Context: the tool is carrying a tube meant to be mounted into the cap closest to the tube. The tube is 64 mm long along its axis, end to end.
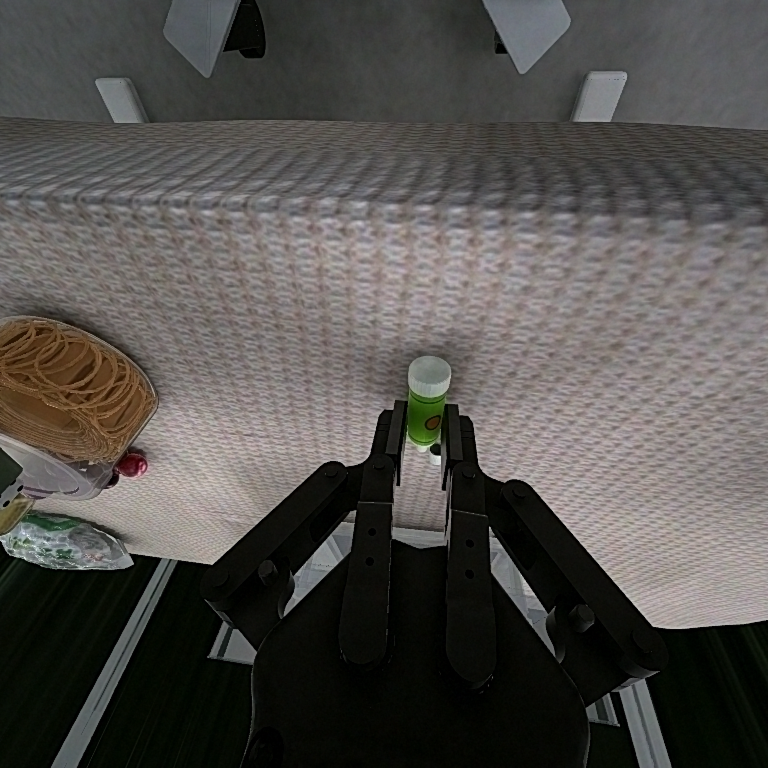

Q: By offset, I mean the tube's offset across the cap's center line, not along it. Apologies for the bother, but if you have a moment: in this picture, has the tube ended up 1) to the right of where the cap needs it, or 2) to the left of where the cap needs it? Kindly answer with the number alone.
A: 2
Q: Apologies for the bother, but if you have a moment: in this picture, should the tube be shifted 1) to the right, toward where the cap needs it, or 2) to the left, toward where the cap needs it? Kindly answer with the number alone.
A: 1
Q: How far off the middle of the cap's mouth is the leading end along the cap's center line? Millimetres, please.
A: 8 mm
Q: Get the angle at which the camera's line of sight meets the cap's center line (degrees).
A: 32 degrees
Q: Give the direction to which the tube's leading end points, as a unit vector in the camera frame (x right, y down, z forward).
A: [0.03, 0.68, 0.73]
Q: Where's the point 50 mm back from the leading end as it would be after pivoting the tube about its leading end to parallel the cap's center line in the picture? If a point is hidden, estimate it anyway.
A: x=426, y=390
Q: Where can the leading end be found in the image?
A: x=421, y=447
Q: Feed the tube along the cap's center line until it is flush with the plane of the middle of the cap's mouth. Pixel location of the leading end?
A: x=421, y=454
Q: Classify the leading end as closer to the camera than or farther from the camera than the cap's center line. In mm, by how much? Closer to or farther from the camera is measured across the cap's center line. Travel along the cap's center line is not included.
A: Closer, 5 mm
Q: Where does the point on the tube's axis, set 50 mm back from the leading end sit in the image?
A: x=427, y=390
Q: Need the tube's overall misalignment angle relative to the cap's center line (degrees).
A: 1 degree
